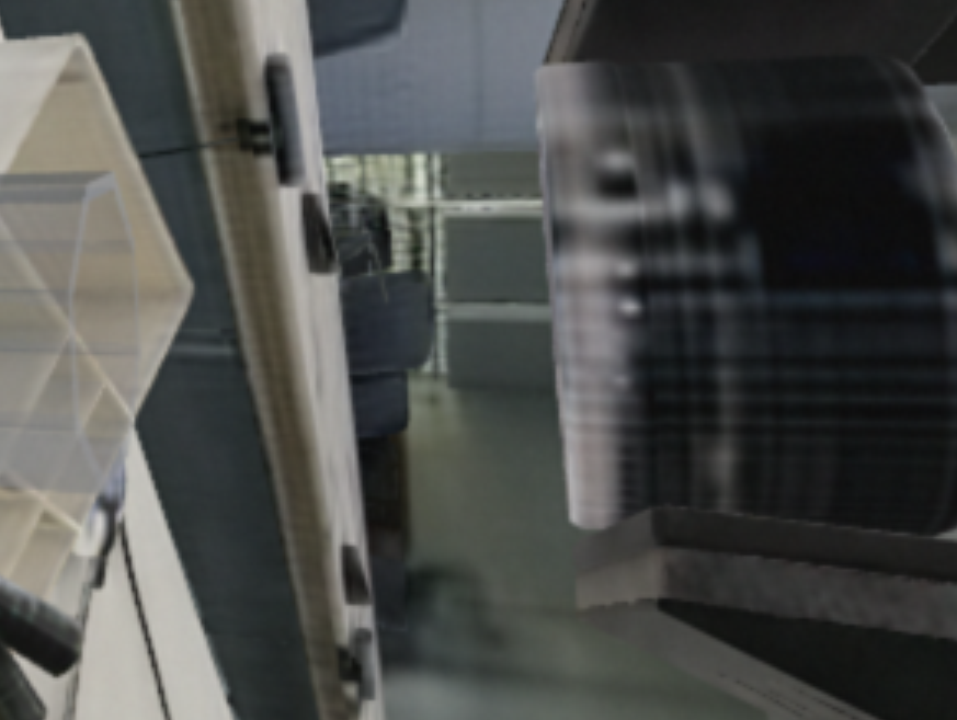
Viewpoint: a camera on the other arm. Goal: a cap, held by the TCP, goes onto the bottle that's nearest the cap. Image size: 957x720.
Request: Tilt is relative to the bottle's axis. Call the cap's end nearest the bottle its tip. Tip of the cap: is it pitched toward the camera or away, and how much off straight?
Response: Away, 5°

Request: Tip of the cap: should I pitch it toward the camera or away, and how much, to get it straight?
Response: Toward, 5°

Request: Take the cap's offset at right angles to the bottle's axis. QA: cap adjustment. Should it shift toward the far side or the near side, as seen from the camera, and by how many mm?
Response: Far side, 2.2 mm

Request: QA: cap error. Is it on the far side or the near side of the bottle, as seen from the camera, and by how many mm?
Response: Near side, 2.2 mm

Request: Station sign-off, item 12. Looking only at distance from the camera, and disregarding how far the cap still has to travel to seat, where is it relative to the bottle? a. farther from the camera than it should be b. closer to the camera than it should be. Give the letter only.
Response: b

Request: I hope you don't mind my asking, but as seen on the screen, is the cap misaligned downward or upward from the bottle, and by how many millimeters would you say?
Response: Upward, 3.3 mm
